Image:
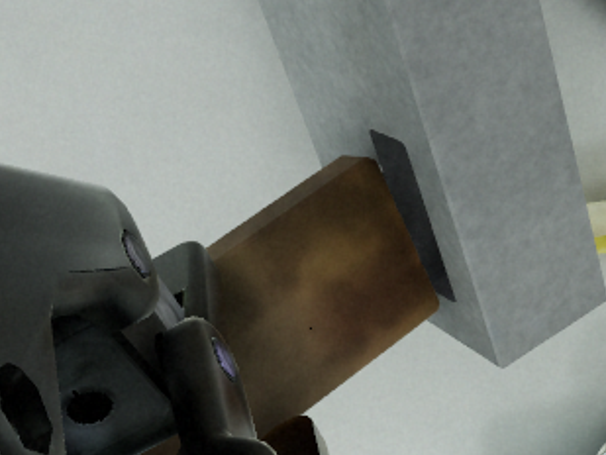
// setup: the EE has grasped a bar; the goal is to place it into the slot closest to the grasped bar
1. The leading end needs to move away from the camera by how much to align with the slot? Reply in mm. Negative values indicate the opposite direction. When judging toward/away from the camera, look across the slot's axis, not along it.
-4.5
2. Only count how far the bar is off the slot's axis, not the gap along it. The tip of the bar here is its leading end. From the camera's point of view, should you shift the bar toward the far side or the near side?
The near side
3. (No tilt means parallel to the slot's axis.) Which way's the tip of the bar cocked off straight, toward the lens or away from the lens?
Away
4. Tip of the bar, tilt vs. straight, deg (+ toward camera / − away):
-5.7°
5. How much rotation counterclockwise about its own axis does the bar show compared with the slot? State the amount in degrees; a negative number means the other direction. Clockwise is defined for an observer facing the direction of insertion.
8.8
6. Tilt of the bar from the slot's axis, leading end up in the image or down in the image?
up
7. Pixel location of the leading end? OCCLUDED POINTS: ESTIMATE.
(395, 230)
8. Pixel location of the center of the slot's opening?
(413, 218)
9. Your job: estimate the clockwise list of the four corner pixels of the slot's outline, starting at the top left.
(367, 128), (404, 142), (457, 304), (421, 283)
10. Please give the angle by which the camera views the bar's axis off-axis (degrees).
63.6°
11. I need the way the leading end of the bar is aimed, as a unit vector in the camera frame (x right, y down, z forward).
[0.79, -0.56, 0.24]
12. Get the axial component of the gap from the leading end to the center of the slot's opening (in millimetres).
2.3 mm
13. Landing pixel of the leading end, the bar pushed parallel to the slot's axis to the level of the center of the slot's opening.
(405, 223)
